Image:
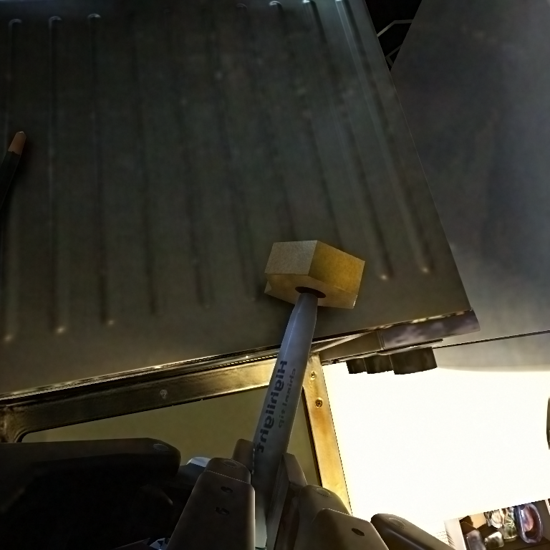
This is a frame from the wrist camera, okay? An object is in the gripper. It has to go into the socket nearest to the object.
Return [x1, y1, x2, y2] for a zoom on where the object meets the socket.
[260, 270, 370, 380]
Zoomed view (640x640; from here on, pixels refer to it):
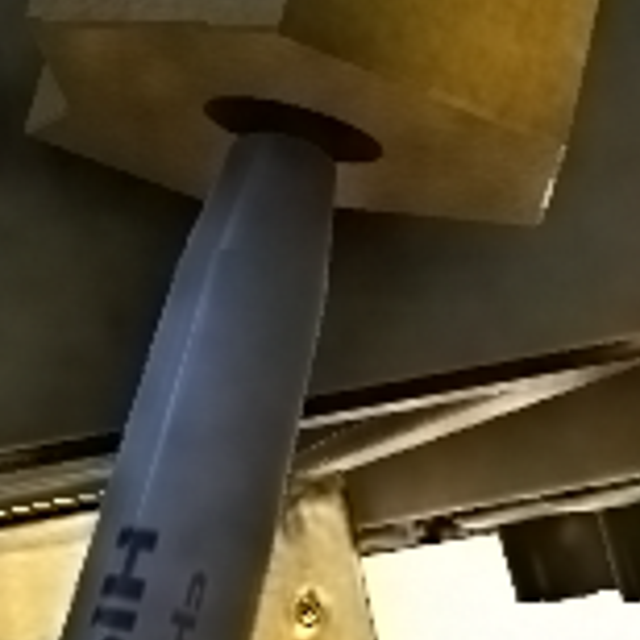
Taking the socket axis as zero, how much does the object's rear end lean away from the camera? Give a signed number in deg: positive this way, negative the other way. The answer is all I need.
-12
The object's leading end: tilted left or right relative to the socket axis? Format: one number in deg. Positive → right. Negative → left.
0
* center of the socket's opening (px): [292, 130]
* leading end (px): [284, 158]
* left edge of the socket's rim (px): [202, 106]
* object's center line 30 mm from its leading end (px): [196, 491]
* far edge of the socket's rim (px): [286, 153]
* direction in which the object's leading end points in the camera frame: [0.28, -0.83, 0.48]
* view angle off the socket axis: 75 degrees
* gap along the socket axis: 3.2 mm
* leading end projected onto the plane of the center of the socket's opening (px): [293, 123]
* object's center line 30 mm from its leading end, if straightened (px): [192, 506]
